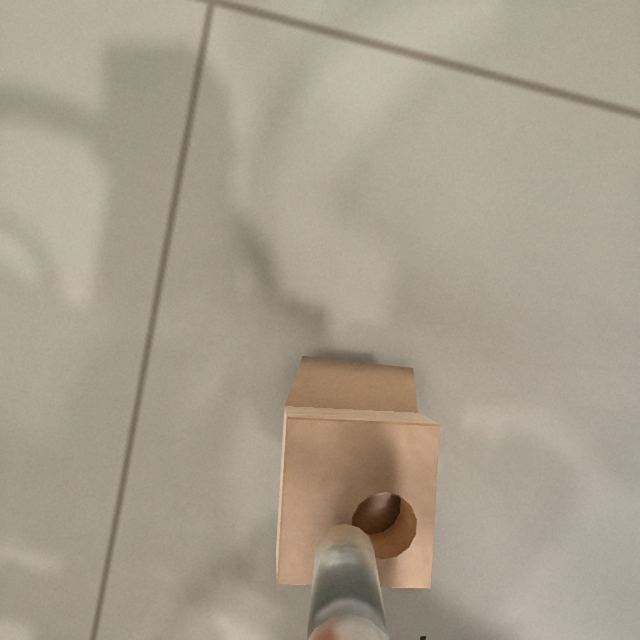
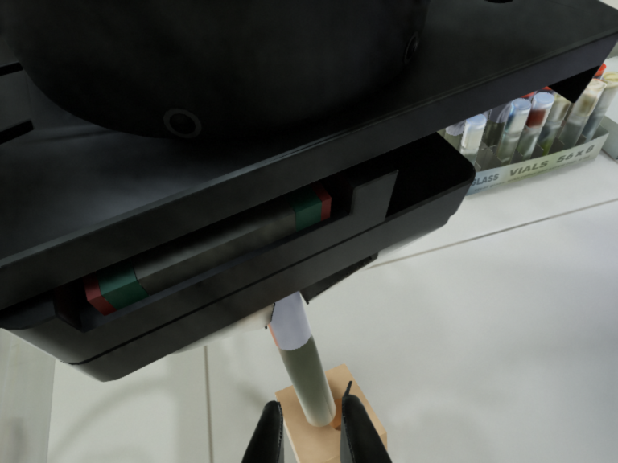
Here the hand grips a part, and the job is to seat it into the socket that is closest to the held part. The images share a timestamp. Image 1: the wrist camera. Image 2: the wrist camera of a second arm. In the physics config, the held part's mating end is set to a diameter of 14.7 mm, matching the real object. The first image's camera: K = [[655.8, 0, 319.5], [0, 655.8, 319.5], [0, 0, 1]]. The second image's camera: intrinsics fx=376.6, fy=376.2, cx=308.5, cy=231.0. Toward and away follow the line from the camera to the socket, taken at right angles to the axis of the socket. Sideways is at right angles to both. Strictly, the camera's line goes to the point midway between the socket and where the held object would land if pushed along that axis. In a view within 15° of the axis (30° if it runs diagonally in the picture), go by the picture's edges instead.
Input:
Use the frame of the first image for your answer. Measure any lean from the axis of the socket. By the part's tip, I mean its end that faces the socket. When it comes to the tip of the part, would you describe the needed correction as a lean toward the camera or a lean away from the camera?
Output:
Toward
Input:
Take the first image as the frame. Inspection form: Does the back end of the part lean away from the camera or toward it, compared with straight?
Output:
The back end leans 3° toward the camera.
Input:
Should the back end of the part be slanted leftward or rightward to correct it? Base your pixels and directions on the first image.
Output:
It should be slanted rightward.
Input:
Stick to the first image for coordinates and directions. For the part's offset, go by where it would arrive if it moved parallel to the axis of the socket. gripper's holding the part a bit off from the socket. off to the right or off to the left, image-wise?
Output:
to the left
